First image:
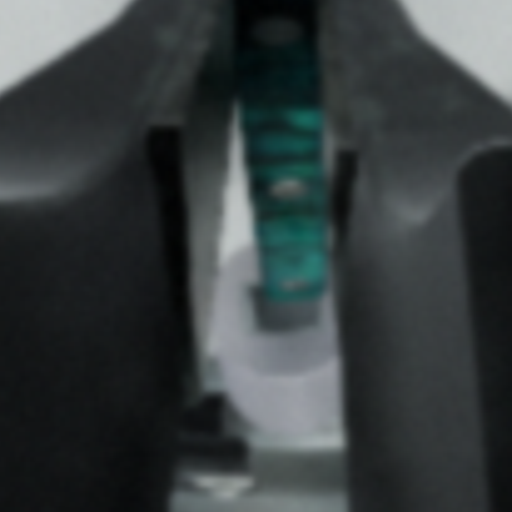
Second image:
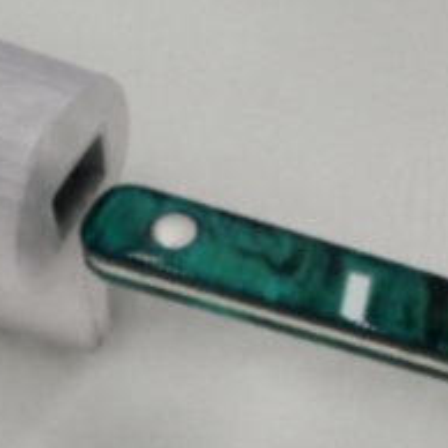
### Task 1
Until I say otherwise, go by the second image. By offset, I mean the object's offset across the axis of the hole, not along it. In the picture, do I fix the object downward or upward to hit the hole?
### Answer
Fix it upward in the picture.
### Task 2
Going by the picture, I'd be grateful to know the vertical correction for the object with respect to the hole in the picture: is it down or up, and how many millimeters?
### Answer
Up, 4 mm
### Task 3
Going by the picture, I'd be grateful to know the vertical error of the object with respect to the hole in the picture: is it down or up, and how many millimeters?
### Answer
Down, 4 mm
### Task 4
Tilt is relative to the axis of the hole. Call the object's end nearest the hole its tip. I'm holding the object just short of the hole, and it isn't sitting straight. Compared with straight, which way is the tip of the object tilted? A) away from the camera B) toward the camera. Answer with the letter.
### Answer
A
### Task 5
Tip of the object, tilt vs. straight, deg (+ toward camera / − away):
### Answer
-2°
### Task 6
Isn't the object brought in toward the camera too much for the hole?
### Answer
No
